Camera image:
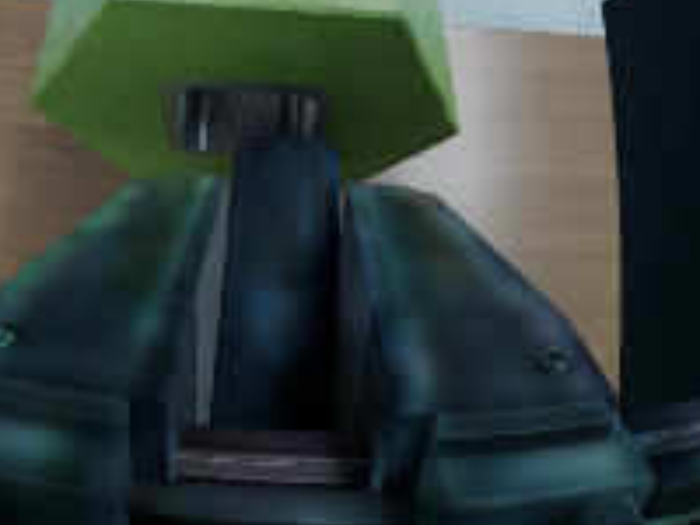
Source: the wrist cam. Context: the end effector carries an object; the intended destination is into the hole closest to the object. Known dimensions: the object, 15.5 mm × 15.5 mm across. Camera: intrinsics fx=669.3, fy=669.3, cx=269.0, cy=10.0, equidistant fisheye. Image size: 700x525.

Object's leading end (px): (286, 156)
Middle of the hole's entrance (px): (245, 124)
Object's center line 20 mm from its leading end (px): (280, 277)
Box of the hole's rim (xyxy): [177, 85, 321, 156]
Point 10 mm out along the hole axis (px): (242, 185)
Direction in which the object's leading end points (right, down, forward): [0.06, -0.71, 0.70]
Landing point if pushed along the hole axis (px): (286, 137)
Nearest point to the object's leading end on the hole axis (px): (244, 143)

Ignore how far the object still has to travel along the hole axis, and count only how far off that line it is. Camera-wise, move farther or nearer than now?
Nearer

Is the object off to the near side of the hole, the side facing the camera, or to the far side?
far

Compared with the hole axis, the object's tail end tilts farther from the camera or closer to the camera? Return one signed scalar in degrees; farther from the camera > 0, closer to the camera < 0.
-7

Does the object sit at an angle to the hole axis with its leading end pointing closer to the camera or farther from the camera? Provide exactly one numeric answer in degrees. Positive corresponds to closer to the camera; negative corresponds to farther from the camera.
-7
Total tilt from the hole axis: 7 deg
